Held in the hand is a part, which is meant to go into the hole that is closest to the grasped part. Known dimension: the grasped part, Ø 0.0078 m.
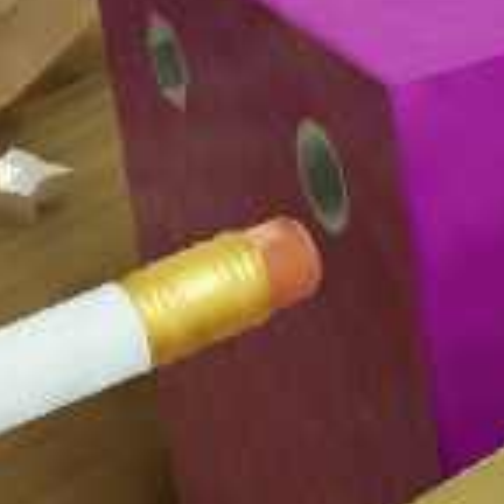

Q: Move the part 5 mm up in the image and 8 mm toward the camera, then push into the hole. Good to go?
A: No. That move goes the wrong way. Tilt the part's back end 5.6° up in the image, pivoting on its leading end. Shift the part 5 mm up in the image and 8 mm away from the camera. Then push it straight in.

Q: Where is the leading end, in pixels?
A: (305, 251)

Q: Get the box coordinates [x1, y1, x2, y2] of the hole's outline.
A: [299, 126, 344, 227]

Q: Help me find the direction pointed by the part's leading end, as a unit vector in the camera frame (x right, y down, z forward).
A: [0.88, -0.34, 0.33]

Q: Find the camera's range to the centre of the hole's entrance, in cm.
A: 30.0 cm

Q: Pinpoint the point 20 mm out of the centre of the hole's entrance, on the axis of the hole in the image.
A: (98, 243)

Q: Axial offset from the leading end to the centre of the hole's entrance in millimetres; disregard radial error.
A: 6 mm

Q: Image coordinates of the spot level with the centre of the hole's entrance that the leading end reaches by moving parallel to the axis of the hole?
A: (374, 230)

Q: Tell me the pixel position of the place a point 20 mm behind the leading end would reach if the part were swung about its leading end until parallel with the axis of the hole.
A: (73, 322)
